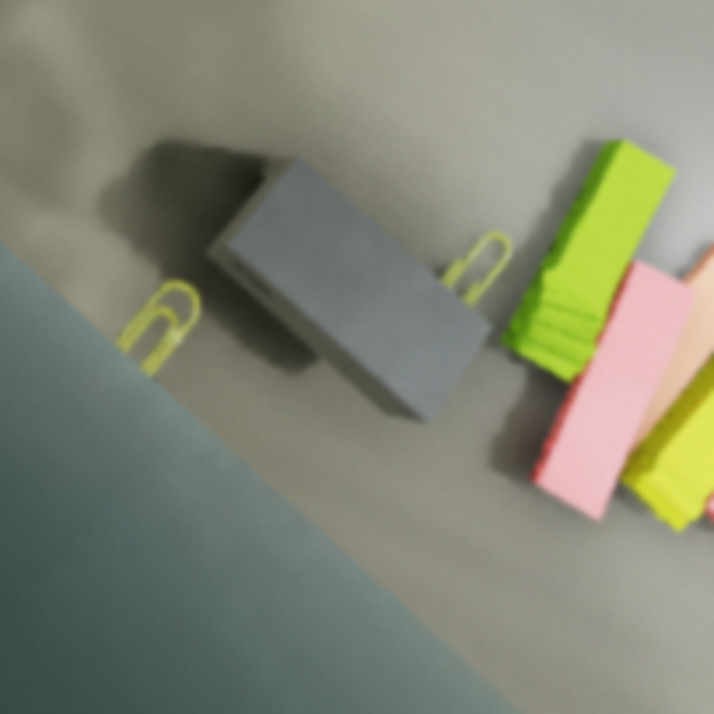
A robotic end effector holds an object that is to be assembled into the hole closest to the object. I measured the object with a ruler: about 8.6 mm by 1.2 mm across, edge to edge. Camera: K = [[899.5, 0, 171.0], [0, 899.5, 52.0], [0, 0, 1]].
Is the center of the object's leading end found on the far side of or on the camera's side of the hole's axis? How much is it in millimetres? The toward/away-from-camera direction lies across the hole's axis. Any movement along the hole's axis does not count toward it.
Unclear from this view: probably between 6 mm to the camera's side and 7 mm to the far side. A closer look or another angle would help.
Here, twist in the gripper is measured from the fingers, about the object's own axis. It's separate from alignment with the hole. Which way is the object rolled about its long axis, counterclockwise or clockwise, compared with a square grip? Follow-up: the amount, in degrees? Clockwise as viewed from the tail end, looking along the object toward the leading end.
Can't tell exactly from this view: somewhere between 7° clockwise and 27° counterclockwise. I'd look again from closer, or from another side.
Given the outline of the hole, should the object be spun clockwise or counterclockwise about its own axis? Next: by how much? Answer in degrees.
Unclear from this view: probably between 28° clockwise and 5° counterclockwise. I'd look again from closer, or from another side.
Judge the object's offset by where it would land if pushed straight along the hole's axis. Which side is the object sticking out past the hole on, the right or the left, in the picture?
left
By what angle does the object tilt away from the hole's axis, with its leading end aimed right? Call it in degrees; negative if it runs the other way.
1
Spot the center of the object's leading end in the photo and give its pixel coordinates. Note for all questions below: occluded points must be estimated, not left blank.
(191, 286)
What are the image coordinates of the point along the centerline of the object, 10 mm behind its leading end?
(154, 330)
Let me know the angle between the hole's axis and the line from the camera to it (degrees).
78
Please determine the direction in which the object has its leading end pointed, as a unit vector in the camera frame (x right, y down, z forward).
[0.65, -0.72, 0.23]
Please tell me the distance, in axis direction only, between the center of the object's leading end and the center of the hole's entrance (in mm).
8
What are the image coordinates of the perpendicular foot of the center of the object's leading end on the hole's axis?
(223, 315)
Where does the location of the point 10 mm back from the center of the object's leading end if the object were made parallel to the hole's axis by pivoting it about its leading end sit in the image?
(155, 331)
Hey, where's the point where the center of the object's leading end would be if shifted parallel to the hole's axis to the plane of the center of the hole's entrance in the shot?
(220, 250)
